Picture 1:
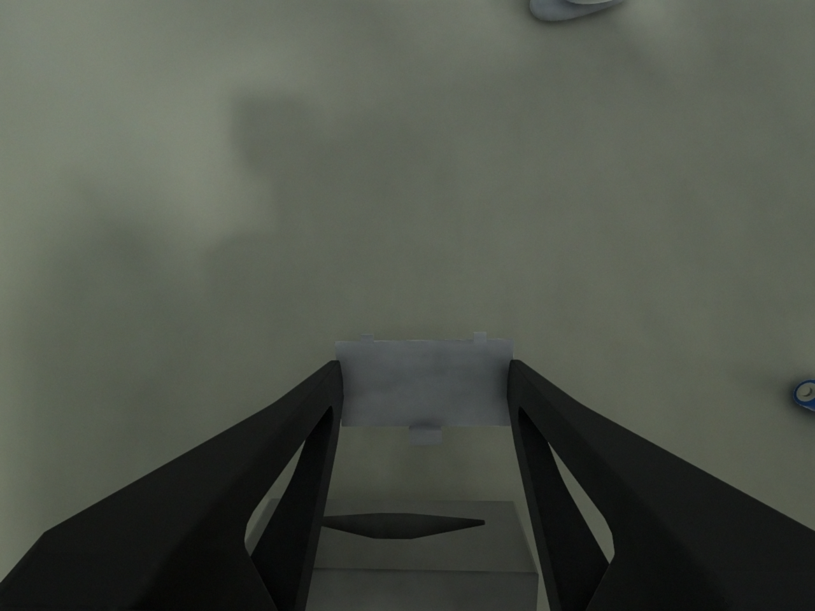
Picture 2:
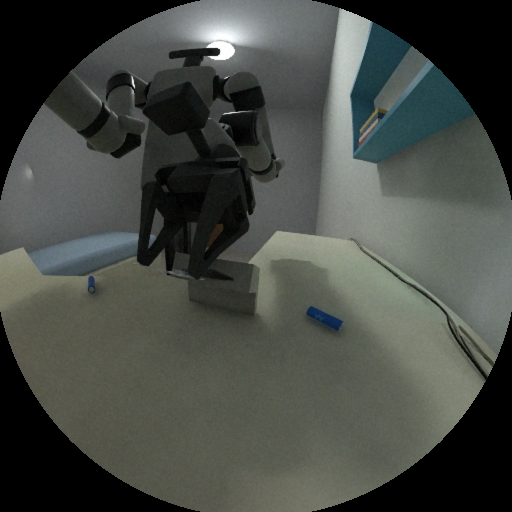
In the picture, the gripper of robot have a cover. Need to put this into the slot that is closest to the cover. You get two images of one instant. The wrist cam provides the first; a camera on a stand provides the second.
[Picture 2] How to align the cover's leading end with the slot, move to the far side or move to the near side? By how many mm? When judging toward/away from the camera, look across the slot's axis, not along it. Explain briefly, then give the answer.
Picture 2: leading end at (180,273), slot at (205,272)
Picture 1: leading end at (425,441), slot at (393,525)
Let g be the gap along the axis, d the offset away from picture 2's camera, and s the offset downward in picture 2
s ≈ 5.4 mm
In picture 2 it looks 23.4 mm out along the axis: 0.45 g + 0.89 d - 0.03 s = 23.4
In picture 1 it looks 23.8 mm out along the axis: 0.72 g - 0.08 d + 0.69 s = 23.8
Solving: g = 29.2 mm, d = 11.7 mm
Answer: 11.7 mm to the near side
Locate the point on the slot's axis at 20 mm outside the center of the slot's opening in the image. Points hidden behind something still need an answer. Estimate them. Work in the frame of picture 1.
(391,475)
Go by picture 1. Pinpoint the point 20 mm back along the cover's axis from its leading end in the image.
(424,387)
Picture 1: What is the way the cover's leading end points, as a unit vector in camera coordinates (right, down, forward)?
[0.03, 0.97, 0.22]
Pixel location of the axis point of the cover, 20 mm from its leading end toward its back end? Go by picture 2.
(167,270)
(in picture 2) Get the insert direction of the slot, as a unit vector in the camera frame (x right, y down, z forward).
[0.18, 0.18, 0.97]
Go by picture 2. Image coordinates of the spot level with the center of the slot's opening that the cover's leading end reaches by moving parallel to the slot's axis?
(195,275)
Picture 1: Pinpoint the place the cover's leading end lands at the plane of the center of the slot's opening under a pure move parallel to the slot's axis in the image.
(426,513)
